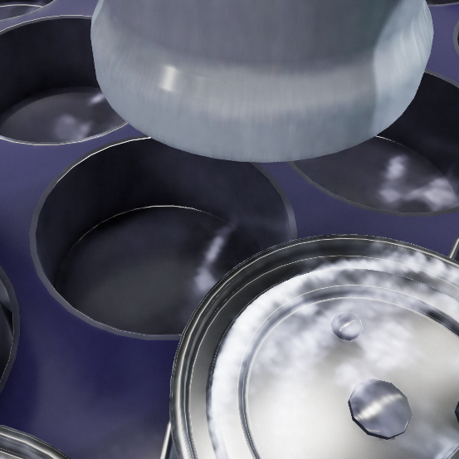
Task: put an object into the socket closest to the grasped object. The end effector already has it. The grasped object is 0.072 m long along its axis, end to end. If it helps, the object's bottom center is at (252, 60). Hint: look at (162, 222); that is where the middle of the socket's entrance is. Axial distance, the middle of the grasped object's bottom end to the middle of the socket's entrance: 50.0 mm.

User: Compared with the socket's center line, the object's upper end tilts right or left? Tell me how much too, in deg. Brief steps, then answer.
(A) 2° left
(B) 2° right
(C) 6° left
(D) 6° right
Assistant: Bottom at (252, 60)
10 mm back along its center line: (255, 19)
If it were straight, that would be at (257, 20)
The difference has a component of 1.8 px left
At about 4.75 px/mm, that's 1.8 / 4.75 = 0.4 mm
Its upper end leans asin(0.4 / 10) = 2° that way, so its bottom points right
So: A

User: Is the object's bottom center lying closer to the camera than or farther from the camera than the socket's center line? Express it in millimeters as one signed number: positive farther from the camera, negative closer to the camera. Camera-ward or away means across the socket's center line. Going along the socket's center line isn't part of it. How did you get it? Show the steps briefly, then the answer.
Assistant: Bottom at (252, 60), socket at (162, 222)
Gap along the axis ≈ 50.0 mm
Pushed straight in, it lands at (231, 206)
Its miss has a component of 20.8 px farther from the camera
Scale that way ≈ 2.62 px/mm
Offset = 20.8 / 2.62 = 7.9 mm
So: 7.9

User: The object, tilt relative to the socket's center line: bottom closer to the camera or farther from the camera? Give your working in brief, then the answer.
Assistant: If it were straight, the object would be seen about 55° from end-on
It's seen about 58° from end-on
Its upper end leans 58 - 55 = 3° farther from the camera, so its bottom points closer to the camera
So: Closer

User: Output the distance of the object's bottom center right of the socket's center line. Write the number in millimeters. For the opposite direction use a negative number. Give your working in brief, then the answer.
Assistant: Bottom at (252, 60), socket at (162, 222)
Gap along the axis ≈ 50.0 mm
Pushed straight in, it lands at (231, 206)
Its miss has a component of 67.5 px right
Scale that way ≈ 3.44 px/mm
Offset = 67.5 / 3.44 = 19.6 mm
So: 19.6

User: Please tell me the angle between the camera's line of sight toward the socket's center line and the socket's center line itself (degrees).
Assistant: 39°

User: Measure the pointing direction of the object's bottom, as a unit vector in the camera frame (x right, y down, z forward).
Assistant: [0.05, 0.66, 0.75]

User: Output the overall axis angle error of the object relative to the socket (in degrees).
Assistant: 4°
